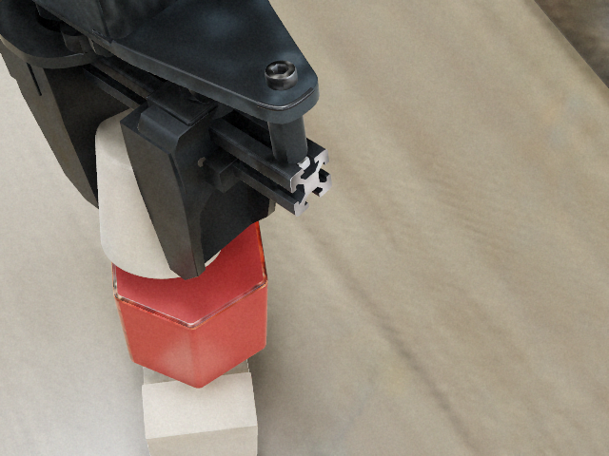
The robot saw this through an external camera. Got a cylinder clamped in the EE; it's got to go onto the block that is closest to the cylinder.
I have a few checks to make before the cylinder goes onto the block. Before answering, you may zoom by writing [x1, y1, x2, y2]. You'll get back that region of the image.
[0, 110, 310, 420]
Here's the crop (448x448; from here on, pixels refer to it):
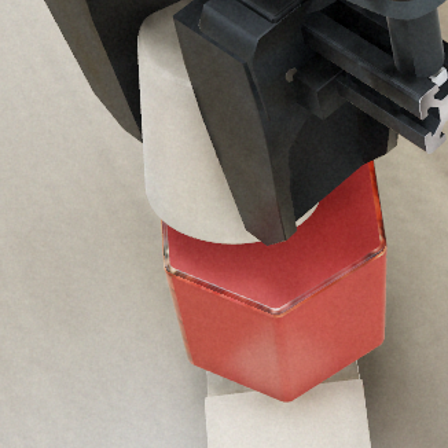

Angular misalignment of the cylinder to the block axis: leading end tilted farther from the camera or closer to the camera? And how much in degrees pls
closer, 21°

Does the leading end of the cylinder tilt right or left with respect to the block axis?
left

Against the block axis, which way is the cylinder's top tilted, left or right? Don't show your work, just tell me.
right
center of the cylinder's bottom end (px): (234, 187)
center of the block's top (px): (271, 202)
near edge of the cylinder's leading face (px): (245, 246)
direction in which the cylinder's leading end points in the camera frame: [-0.08, 0.77, 0.63]
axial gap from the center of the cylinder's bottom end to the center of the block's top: 7 mm
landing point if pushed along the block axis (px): (238, 207)
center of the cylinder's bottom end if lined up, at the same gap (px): (268, 183)
